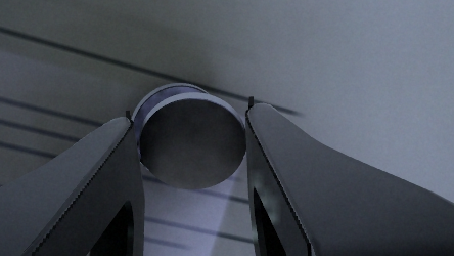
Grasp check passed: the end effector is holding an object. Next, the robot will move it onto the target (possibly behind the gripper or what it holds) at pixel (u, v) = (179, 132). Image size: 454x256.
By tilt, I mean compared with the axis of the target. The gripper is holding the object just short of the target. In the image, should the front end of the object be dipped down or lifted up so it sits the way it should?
down
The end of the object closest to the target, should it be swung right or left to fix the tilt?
It should be swung left.
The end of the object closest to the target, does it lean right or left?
It leans right.
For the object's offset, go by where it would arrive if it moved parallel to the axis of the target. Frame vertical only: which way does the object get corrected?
Toward the bottom
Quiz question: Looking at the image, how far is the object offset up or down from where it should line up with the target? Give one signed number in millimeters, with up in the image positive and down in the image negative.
+2.4 mm
